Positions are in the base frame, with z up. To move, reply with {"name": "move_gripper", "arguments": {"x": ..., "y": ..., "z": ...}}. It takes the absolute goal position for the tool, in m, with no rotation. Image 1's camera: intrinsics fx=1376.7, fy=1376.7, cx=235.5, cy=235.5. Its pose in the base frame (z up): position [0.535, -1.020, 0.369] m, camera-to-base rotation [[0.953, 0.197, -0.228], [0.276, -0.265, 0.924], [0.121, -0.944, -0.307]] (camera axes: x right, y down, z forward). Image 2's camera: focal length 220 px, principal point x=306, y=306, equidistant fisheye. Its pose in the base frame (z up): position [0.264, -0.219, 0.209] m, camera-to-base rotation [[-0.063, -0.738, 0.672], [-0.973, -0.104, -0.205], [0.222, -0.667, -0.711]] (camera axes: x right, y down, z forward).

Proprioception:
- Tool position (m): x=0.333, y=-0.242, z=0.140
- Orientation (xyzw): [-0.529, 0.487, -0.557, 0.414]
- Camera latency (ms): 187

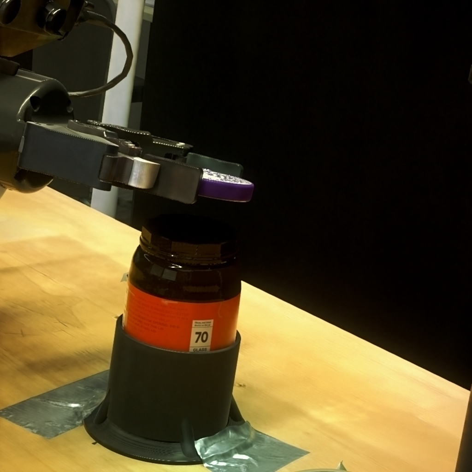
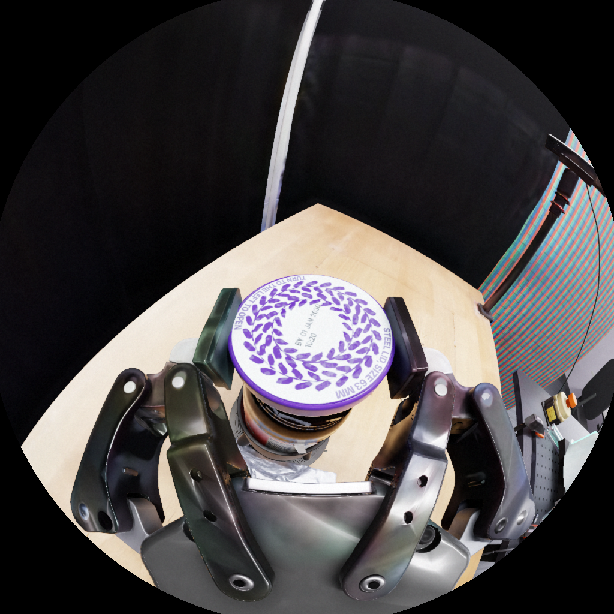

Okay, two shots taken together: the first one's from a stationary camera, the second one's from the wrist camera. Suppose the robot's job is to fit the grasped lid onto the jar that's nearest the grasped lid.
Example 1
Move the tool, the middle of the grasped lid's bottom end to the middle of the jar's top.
{"name": "move_gripper", "arguments": {"x": 0.333, "y": -0.248, "z": 0.116}}

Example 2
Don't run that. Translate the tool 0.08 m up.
{"name": "move_gripper", "arguments": {"x": 0.333, "y": -0.242, "z": 0.220}}
